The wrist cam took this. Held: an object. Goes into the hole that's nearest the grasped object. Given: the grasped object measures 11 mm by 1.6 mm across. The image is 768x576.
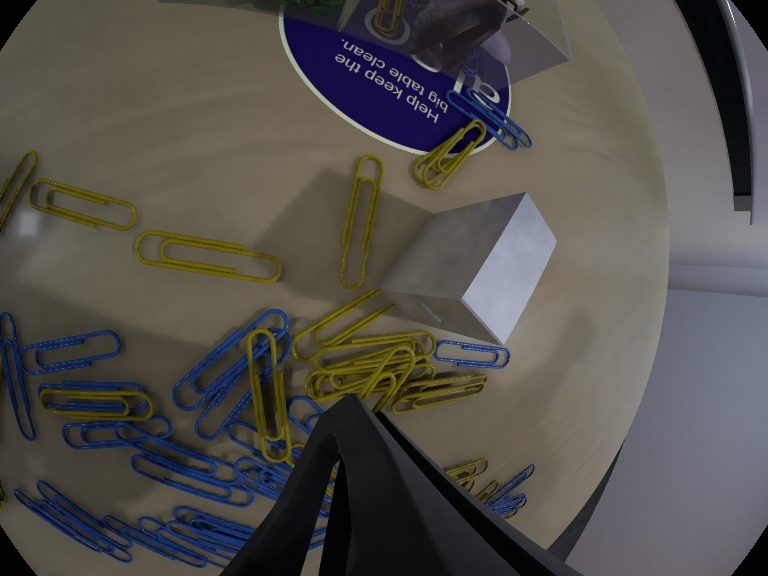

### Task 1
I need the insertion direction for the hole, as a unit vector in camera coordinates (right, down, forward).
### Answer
[0.59, -0.77, 0.24]
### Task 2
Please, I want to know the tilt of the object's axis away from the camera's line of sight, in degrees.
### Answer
82
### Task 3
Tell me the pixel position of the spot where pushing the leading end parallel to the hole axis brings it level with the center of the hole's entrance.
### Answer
[433, 314]
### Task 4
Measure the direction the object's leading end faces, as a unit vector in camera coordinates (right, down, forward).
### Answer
[0.59, -0.77, 0.25]
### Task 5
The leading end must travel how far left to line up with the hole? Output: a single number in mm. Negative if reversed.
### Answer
0.3
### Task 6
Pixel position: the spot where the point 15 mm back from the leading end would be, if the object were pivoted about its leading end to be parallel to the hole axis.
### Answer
[380, 387]
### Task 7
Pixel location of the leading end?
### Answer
[410, 347]
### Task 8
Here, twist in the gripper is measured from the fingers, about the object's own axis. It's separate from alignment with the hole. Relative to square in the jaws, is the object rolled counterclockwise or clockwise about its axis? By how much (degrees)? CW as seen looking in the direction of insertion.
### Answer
5 deg clockwise
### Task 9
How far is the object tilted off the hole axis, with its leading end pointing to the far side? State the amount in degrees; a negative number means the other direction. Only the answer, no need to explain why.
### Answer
1
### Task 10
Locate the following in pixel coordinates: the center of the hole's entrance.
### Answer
[432, 313]
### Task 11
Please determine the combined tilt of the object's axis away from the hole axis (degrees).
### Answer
1
